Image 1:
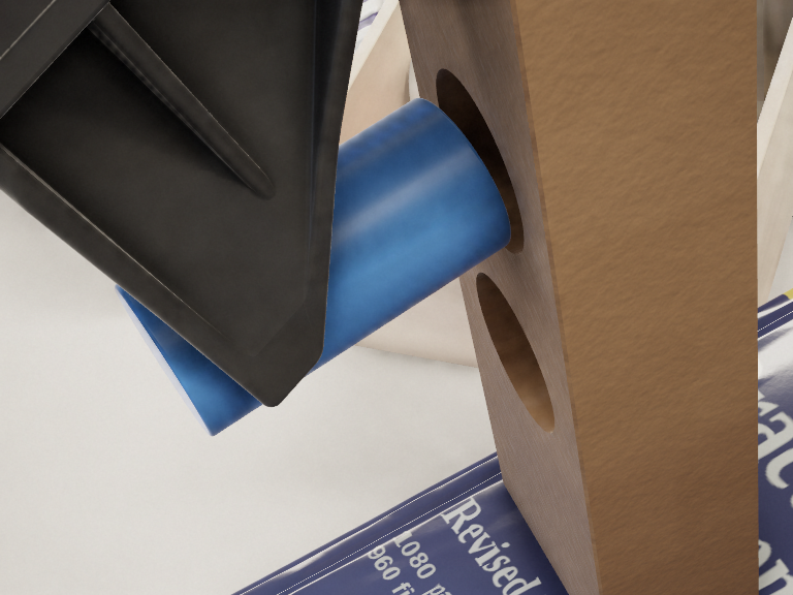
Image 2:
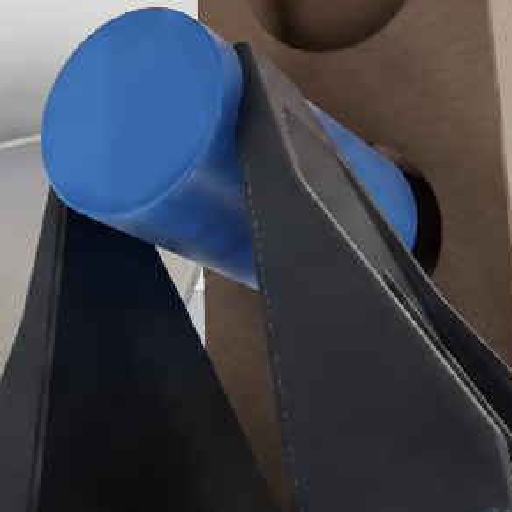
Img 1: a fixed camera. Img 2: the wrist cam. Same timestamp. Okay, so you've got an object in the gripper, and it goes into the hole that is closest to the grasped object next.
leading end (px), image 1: x=461, y=171
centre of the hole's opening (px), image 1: x=478, y=162
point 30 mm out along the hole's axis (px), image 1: x=317, y=231
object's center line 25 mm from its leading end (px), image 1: x=339, y=249
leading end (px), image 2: x=339, y=230
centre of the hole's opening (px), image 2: x=346, y=236
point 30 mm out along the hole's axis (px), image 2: x=283, y=192
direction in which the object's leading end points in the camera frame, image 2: [0.47, 0.31, 0.83]
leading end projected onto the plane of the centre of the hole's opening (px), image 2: x=345, y=234
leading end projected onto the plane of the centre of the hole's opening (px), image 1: x=479, y=164
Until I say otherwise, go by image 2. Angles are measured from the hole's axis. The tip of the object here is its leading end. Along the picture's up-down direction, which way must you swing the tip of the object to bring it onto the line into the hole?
Upward
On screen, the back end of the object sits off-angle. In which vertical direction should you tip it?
Down
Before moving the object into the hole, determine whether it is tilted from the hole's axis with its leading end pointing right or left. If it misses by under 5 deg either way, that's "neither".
right
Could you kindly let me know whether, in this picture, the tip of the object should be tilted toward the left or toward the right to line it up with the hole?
The tip should be tilted toward the left.
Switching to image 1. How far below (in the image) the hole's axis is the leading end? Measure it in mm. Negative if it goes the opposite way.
0
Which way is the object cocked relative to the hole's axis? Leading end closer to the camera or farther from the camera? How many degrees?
4 deg farther
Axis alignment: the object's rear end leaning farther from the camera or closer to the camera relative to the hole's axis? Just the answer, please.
closer
